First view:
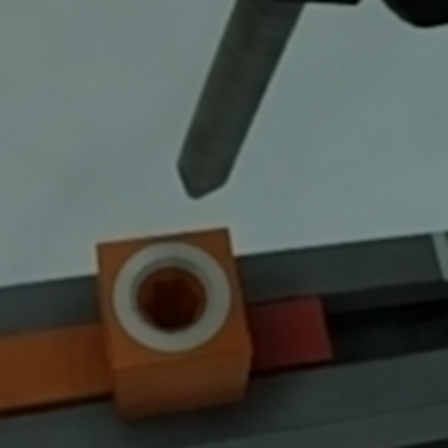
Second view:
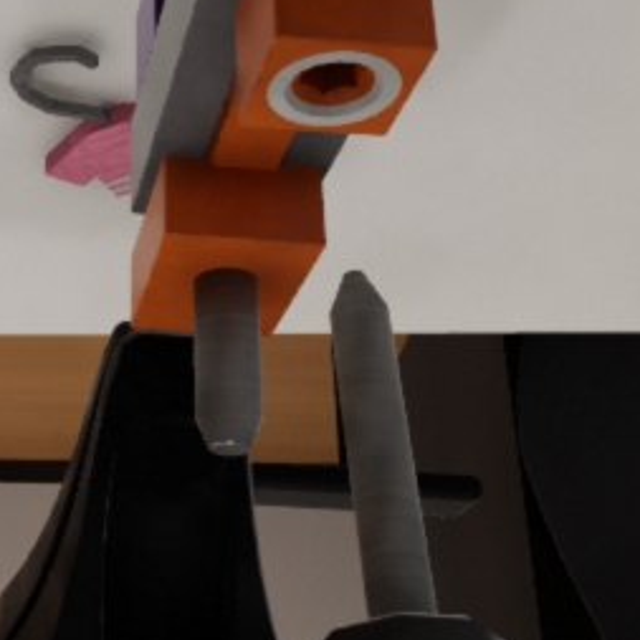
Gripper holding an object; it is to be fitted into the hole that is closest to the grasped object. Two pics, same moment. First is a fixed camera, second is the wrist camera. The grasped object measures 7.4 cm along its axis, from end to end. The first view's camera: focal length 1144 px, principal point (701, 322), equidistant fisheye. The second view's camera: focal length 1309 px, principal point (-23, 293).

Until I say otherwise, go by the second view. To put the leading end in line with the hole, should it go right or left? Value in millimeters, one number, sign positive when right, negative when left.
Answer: -0.7
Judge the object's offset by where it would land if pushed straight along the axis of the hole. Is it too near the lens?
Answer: Yes
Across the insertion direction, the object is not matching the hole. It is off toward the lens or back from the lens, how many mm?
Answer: Toward the lens, 1.8 mm.
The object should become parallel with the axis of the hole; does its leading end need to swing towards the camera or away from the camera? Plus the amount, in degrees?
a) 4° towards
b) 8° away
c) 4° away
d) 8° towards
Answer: d
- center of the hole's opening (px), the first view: (172, 295)
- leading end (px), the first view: (194, 192)
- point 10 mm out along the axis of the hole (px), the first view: (173, 258)
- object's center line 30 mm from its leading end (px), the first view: (265, 14)
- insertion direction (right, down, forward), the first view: [-0.42, 0.42, 0.81]
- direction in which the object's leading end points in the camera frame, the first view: [-0.54, 0.43, 0.72]
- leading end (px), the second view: (353, 273)
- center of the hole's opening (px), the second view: (333, 90)
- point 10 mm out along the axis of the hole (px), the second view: (338, 164)
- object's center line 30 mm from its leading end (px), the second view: (391, 537)
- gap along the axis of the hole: 24.6 mm
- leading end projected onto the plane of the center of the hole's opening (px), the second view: (338, 80)
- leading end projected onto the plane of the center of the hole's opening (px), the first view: (186, 294)
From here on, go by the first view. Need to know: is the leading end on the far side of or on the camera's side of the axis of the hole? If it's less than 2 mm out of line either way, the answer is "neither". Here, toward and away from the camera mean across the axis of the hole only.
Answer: neither
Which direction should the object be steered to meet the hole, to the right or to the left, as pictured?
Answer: It should be steered to the left.
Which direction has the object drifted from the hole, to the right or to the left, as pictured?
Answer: It has drifted to the right.
